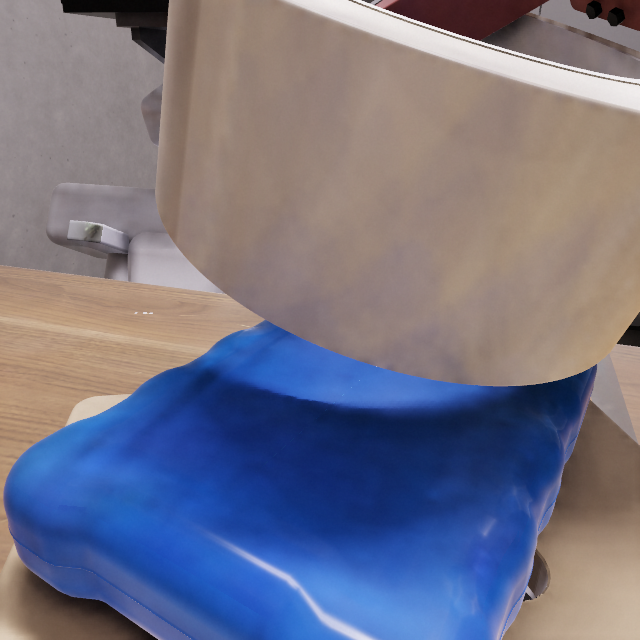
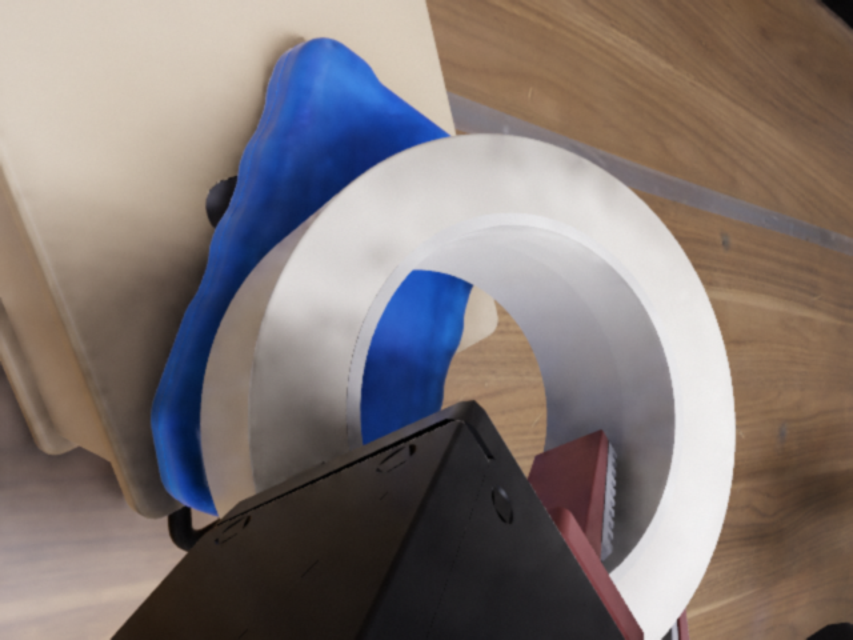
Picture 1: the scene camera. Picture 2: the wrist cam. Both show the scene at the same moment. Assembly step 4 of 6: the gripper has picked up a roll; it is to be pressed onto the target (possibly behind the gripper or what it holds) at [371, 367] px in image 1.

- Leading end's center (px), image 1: (396, 222)
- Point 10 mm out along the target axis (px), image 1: (373, 328)
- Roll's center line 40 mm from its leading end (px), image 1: (455, 58)
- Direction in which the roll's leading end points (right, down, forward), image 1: [-0.24, 0.78, 0.59]
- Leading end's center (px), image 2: (425, 416)
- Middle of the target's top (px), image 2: (370, 303)
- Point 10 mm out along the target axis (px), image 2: (392, 304)
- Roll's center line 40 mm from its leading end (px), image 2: (508, 414)
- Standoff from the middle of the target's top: 26.6 mm
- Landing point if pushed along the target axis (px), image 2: (364, 404)
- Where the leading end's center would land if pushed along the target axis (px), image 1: (389, 317)

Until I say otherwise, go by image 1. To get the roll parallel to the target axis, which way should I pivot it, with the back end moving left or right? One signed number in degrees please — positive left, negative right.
14

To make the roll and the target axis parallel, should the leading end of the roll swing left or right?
Right

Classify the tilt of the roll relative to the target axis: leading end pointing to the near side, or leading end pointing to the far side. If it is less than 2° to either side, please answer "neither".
Far side

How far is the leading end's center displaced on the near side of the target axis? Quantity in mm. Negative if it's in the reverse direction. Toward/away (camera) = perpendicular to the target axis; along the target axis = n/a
-29.1

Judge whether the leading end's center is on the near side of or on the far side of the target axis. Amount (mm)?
Far side, 29.1 mm
